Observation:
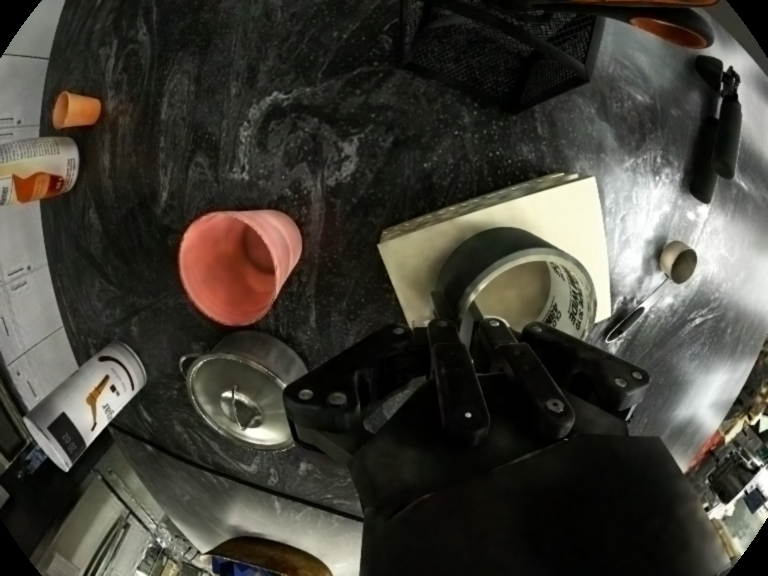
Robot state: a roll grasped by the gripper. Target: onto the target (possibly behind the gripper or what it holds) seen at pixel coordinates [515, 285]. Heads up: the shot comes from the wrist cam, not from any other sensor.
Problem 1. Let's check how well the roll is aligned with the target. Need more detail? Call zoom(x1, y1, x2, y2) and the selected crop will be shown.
zoom(310, 120, 760, 570)
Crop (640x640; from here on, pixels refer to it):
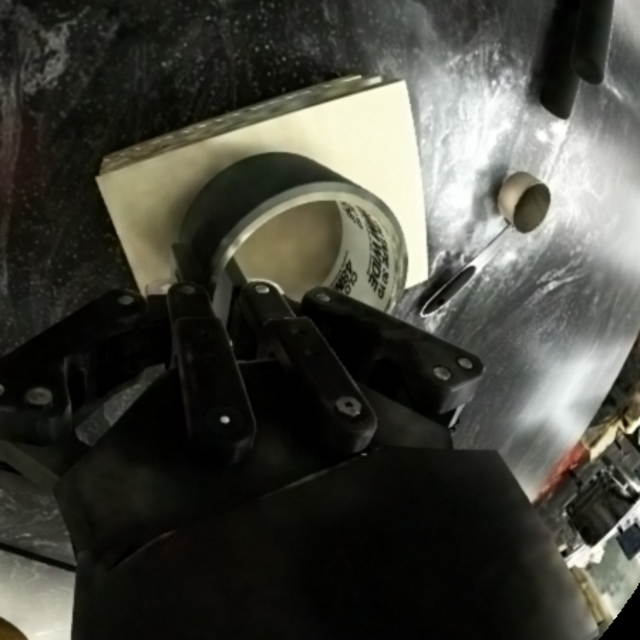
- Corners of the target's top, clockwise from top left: (94, 177), (406, 77), (428, 279), (169, 374)
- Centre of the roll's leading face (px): (270, 244)
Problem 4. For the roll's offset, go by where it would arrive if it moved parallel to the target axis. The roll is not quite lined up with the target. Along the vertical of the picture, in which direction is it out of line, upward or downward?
Downward
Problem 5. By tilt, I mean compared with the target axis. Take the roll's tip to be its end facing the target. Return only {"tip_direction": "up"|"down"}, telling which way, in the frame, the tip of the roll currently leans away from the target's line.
{"tip_direction": "up"}
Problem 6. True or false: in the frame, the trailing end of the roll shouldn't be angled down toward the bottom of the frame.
True
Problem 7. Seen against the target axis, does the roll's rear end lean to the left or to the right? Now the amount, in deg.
Right, 1 degree
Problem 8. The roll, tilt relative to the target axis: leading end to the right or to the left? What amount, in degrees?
Left, 1 degree
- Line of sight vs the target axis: 29 degrees
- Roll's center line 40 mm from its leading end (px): (302, 285)
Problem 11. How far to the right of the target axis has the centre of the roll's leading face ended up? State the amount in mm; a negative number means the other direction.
-12
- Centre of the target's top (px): (292, 234)
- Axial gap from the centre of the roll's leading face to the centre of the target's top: 3 mm
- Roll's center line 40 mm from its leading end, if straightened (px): (300, 283)
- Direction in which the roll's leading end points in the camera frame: [0.03, -0.38, 0.93]
